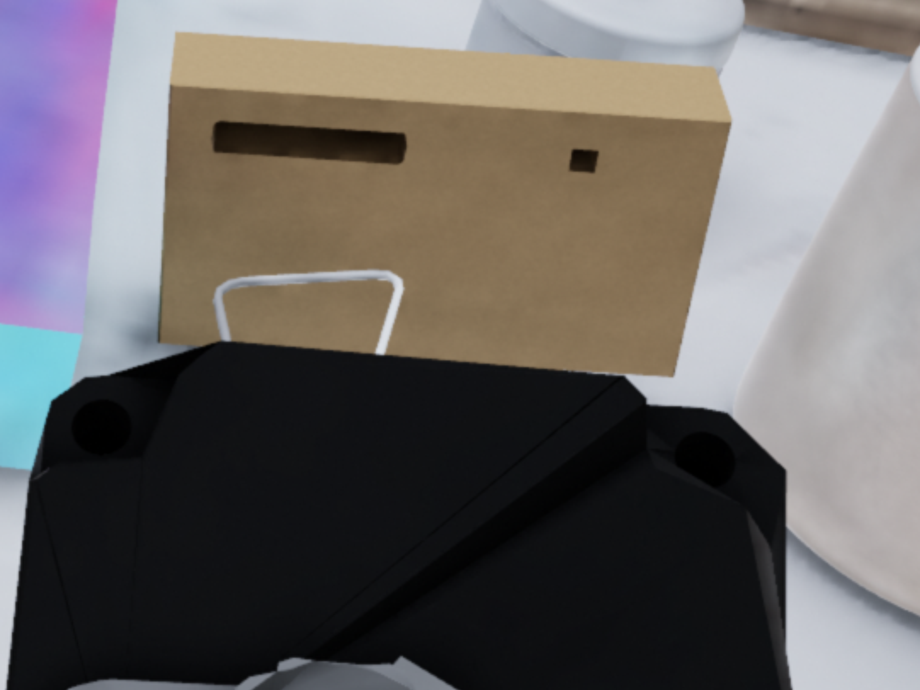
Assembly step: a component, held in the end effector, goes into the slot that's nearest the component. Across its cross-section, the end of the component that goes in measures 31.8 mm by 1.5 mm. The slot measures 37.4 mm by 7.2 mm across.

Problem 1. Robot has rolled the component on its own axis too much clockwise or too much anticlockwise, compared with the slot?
anticlockwise
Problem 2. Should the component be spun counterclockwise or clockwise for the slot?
Clockwise
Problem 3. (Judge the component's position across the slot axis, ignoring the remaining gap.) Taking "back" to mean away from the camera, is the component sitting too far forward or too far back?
too far forward
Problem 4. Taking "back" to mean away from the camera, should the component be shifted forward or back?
back
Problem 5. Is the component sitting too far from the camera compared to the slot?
No
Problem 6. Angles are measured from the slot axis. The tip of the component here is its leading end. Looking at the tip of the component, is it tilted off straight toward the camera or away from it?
Away
